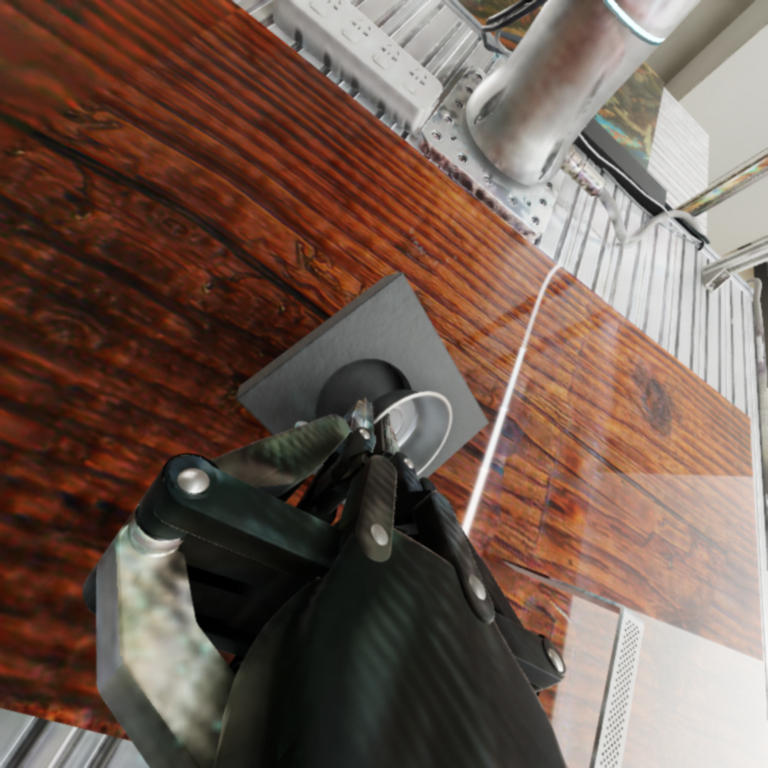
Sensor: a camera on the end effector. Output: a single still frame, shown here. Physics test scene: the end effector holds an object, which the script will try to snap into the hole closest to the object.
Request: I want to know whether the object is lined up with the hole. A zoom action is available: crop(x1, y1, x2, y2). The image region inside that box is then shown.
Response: crop(230, 300, 450, 520)
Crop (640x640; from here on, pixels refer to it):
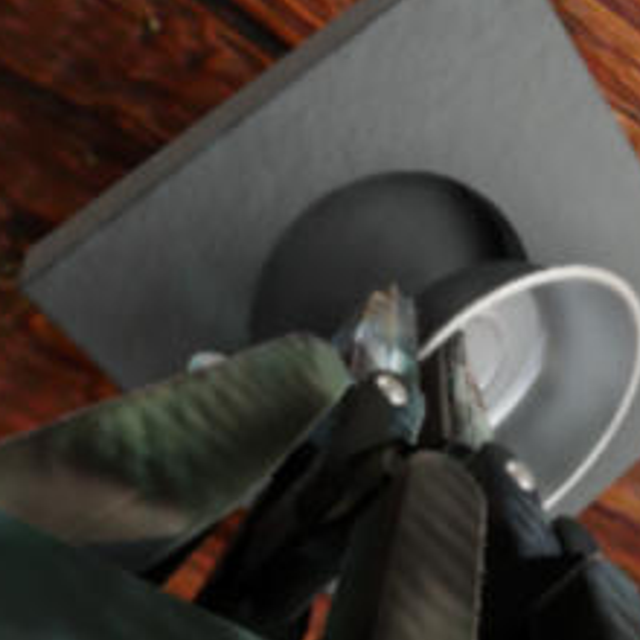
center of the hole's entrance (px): (399, 318)
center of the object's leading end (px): (451, 366)
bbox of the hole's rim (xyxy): [248, 171, 533, 456]
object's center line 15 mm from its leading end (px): (490, 408)
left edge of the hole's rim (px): (248, 336)
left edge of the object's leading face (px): (341, 404)
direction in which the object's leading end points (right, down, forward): [-0.55, -0.49, 0.68]
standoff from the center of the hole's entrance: 12.4 mm
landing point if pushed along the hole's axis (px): (432, 347)
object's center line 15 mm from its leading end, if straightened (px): (476, 393)
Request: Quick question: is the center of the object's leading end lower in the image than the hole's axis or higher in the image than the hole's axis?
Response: lower
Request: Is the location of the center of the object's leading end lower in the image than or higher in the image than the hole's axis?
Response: lower
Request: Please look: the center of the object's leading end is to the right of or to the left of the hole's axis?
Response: right
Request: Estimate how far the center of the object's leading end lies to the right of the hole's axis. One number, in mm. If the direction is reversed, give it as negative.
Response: +7.9
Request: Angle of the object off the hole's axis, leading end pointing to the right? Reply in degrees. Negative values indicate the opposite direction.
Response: -14
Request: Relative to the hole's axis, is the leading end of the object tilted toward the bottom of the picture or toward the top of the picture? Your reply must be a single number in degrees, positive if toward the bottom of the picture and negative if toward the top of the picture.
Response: -18
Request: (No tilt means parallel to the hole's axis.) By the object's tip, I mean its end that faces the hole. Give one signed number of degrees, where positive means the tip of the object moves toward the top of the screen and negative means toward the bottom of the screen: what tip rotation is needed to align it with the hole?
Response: -18
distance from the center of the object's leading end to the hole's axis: 11.5 mm
